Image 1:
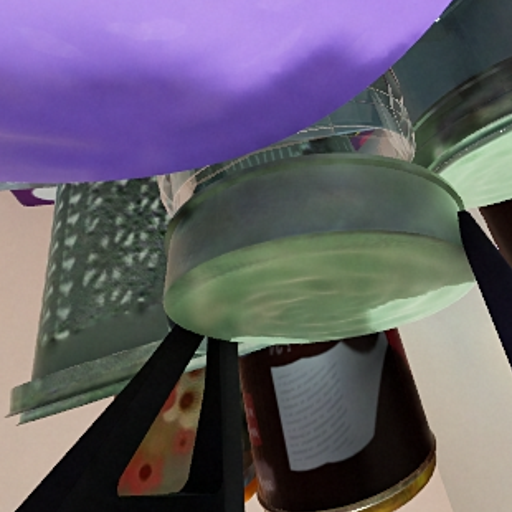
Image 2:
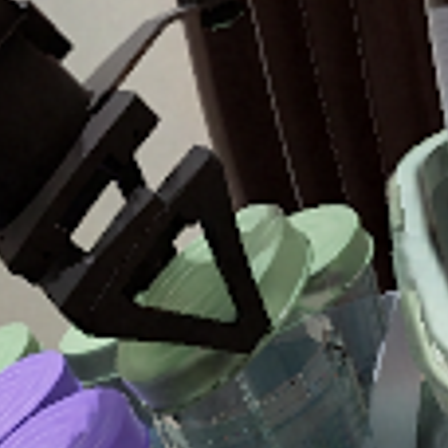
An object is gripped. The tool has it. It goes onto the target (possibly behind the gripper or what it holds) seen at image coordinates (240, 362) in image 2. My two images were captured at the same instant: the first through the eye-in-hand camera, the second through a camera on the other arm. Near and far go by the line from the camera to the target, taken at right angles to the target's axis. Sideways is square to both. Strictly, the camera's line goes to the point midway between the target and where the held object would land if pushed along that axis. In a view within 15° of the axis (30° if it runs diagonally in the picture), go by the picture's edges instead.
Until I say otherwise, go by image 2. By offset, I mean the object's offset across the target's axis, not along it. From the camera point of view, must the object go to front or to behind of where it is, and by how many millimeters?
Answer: To front, 1.6 mm

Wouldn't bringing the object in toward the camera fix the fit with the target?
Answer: Yes

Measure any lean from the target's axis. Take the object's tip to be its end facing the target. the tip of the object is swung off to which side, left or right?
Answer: right

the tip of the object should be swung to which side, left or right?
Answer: left

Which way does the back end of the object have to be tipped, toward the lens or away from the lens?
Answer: Away from the lens

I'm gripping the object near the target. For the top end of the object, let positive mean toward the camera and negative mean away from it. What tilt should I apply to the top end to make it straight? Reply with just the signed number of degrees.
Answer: -5

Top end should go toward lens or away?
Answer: away
